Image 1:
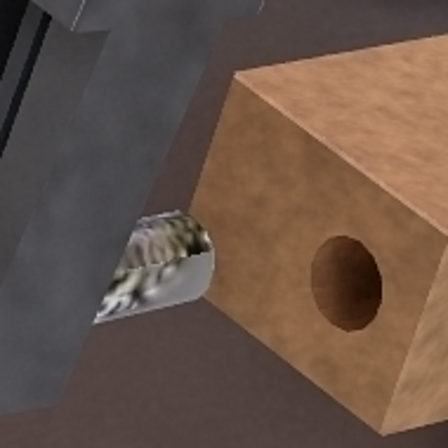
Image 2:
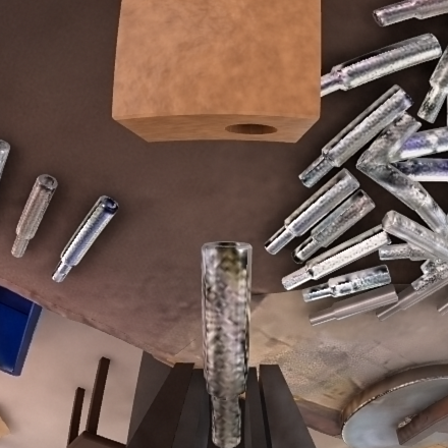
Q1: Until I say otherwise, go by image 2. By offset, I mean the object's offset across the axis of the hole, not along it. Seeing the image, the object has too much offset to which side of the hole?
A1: The left
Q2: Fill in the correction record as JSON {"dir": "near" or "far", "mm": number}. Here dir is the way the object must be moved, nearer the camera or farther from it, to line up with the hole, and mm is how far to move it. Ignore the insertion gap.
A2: {"dir": "far", "mm": 4.7}
